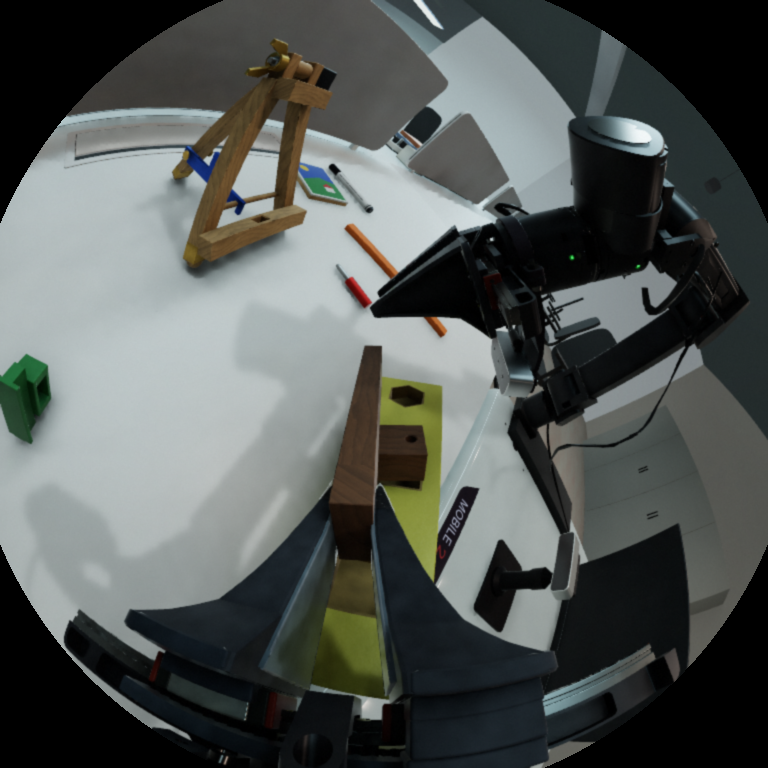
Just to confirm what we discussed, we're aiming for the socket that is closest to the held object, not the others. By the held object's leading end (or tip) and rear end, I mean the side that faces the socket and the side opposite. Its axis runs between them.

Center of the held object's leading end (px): (395, 464)
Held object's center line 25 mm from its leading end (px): (397, 431)
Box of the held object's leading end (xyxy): [367, 450, 424, 481]
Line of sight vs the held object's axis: 49°
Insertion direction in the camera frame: [-0.07, 0.83, 0.55]
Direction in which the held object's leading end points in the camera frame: [-0.01, 0.90, 0.43]
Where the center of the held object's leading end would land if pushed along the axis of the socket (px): (394, 470)

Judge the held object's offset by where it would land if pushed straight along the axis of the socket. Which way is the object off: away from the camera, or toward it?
toward

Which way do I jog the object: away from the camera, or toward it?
away

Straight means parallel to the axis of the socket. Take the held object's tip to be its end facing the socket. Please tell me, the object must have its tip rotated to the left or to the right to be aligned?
To the left.

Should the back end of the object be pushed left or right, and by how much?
Right, 4°

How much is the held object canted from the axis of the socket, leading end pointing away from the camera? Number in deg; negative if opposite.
-8

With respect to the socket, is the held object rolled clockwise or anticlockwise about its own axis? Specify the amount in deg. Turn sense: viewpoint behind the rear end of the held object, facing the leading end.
9° anticlockwise

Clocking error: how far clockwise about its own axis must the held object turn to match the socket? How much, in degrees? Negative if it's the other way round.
9

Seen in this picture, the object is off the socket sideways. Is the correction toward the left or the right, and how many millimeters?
Toward the left, 1 mm

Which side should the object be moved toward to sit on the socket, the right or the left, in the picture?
left
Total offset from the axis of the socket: 0.005 m
